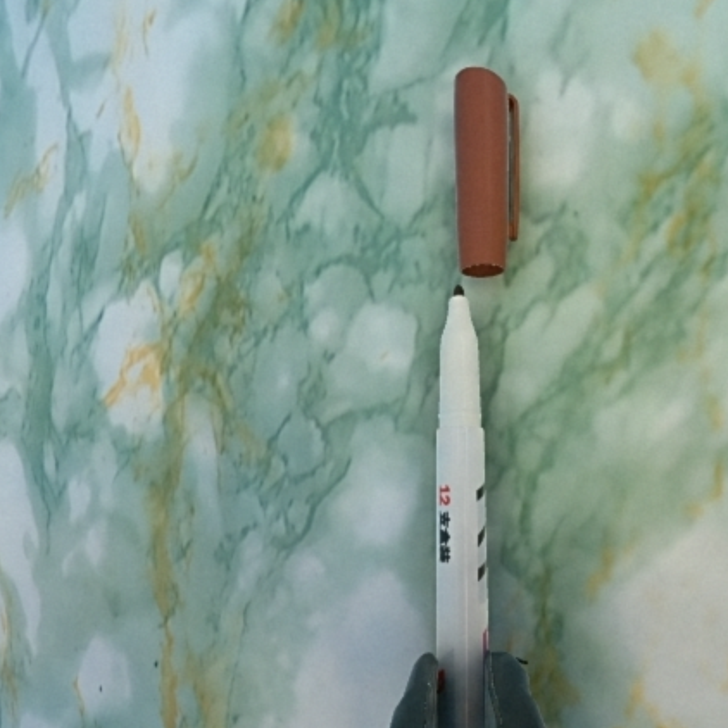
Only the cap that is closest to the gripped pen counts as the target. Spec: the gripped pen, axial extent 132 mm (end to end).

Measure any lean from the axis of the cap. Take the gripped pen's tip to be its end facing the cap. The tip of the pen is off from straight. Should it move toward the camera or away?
toward
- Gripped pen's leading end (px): x=458, y=285
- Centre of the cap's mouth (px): x=482, y=271
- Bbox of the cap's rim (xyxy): [462, 264, 503, 277]
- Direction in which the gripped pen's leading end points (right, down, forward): [0.00, -0.99, 0.16]
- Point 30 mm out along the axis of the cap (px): x=484, y=405
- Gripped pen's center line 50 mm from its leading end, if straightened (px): x=461, y=507
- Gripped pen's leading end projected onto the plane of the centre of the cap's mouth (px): x=458, y=271
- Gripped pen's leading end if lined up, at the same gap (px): x=483, y=284
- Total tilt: 10 degrees
